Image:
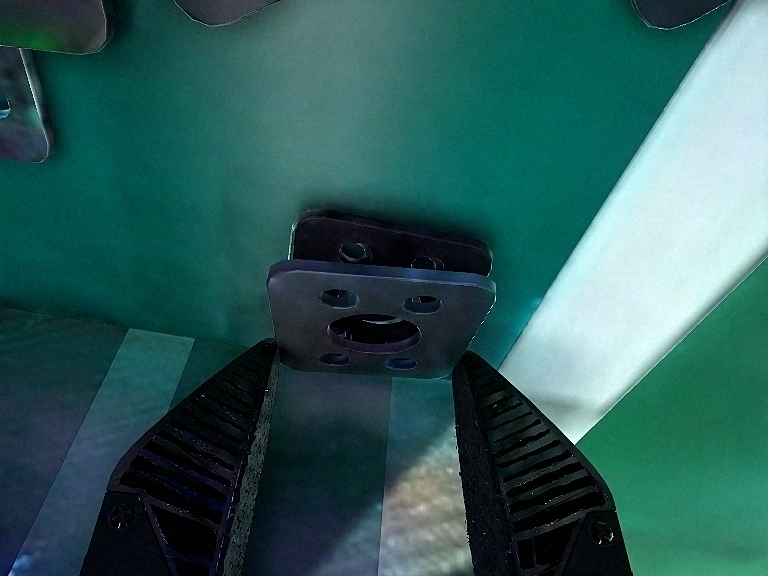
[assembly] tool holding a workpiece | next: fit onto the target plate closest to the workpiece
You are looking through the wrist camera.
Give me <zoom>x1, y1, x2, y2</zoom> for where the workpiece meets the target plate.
<zoom>230, 100, 630, 500</zoom>
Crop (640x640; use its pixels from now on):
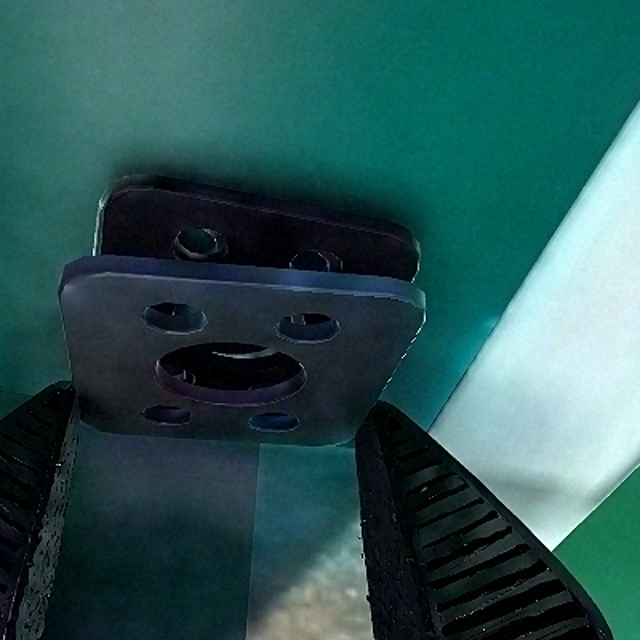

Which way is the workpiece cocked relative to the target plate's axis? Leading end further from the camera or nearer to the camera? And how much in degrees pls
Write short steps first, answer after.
If it were straight, the workpiece would be seen about 52° from end-on
It's seen about 64° from end-on
Its rear end leans 64 - 52 = 12° further from the camera, so its leading end points nearer to the camera
Final answer: 12° nearer

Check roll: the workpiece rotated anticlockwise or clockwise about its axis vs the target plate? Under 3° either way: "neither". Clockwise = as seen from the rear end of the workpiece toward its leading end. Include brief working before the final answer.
Across its leading end, its midline runs from [70, 349] to [386, 371]
Matched to the target plate, that would run from [70, 343] to [382, 376]
So it's rolled about 4° anticlockwise
Final answer: anticlockwise

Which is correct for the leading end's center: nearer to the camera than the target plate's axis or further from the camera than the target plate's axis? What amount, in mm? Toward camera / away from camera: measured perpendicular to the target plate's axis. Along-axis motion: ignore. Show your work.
Leading end at [230, 360], target plate at [238, 329]
Gap along the axis ≈ 12.6 mm
Pushed straight on, it lands at [236, 303]
Its miss has a component of 26.5 px nearer to the camera
Scale that way ≈ 3.73 px/mm
Offset = 26.5 / 3.73 = 7.1 mm
Final answer: 7.1 mm nearer

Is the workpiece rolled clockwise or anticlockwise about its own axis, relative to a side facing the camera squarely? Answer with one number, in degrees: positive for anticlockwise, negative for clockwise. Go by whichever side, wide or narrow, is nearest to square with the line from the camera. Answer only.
-4
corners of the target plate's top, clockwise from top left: [104, 176], [436, 241], [335, 442], [83, 399]
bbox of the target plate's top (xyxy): [83, 176, 436, 442]
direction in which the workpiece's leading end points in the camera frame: [0.03, -0.87, 0.50]
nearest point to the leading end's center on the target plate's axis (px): [232, 386]
